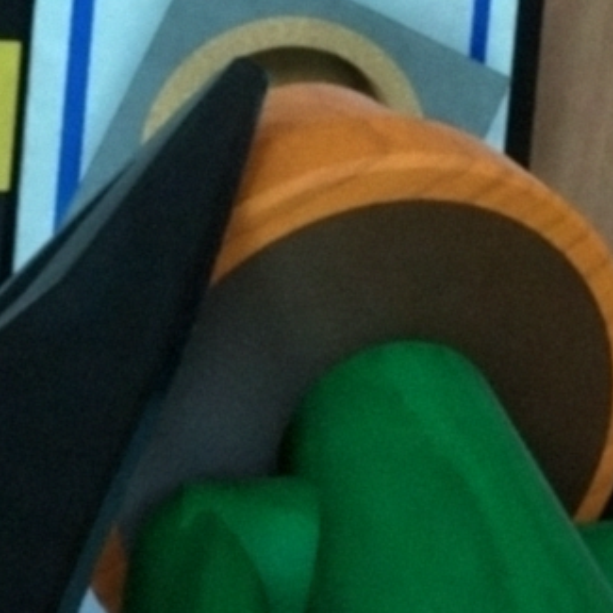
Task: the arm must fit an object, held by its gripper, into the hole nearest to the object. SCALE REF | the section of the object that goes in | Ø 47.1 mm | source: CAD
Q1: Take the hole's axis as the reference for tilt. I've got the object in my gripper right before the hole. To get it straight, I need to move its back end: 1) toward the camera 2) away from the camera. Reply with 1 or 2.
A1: 1
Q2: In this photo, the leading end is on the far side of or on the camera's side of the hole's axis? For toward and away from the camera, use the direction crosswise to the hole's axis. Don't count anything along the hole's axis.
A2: Far side
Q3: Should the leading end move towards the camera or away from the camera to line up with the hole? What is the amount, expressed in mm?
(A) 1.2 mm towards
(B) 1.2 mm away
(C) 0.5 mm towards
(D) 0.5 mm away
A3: A
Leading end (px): (304, 198)
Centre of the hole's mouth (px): (290, 160)
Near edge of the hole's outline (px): (253, 52)
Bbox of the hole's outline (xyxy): [171, 46, 400, 274]
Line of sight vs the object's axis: 26°
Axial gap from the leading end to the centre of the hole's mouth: 22.4 mm
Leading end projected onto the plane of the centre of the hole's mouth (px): (293, 165)
